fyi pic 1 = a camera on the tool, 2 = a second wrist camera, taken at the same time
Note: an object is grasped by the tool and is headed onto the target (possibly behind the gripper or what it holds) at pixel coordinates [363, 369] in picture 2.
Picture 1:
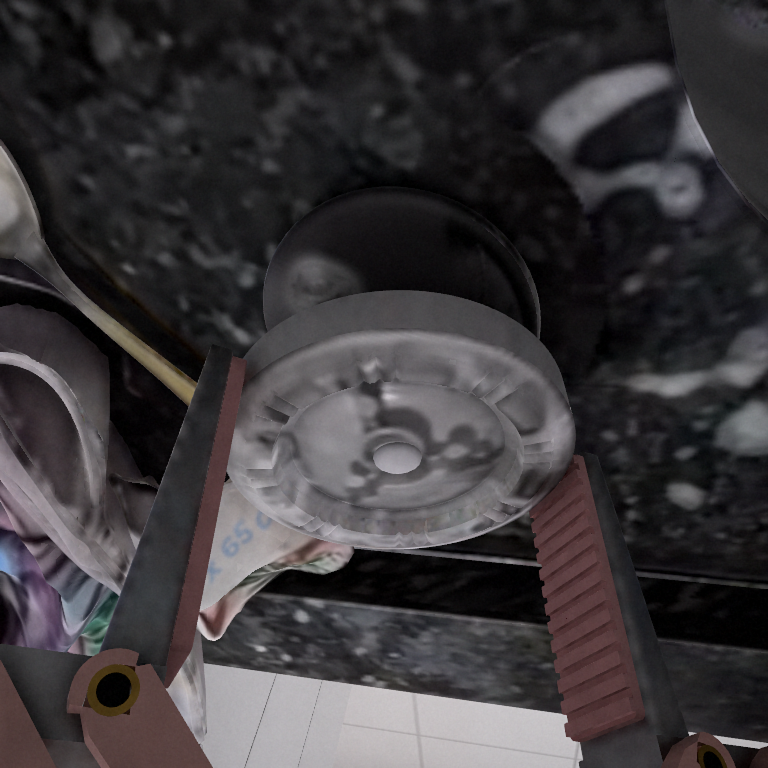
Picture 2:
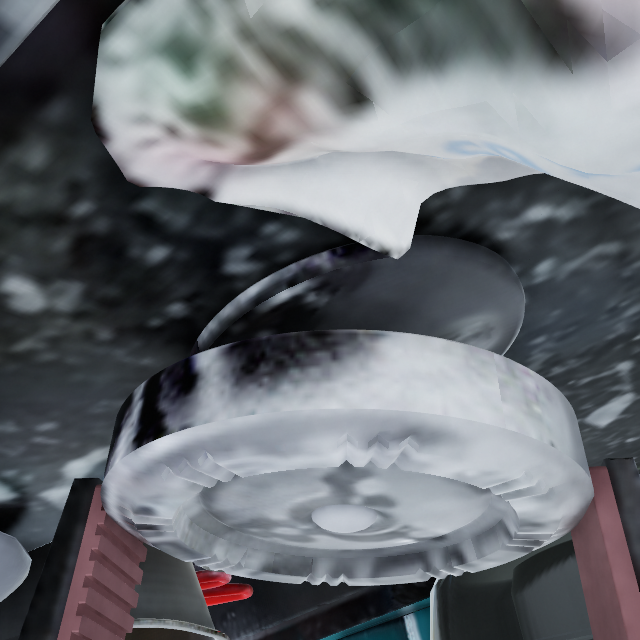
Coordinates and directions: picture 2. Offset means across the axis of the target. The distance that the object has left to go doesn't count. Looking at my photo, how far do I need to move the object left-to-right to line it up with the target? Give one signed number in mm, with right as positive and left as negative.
+8.2 mm
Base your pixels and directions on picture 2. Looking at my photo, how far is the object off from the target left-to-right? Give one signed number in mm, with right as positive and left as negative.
-8.2 mm
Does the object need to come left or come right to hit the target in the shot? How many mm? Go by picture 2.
Right, 8.2 mm
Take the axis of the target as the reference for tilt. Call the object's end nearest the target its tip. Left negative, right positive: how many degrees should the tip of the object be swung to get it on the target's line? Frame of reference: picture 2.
-14°
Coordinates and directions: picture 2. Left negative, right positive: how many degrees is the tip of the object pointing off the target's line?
14°
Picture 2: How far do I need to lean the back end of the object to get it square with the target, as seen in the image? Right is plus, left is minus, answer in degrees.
14°
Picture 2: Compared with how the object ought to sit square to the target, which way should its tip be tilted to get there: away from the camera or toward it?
Toward it
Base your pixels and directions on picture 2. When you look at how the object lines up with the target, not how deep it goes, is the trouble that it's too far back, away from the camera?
No
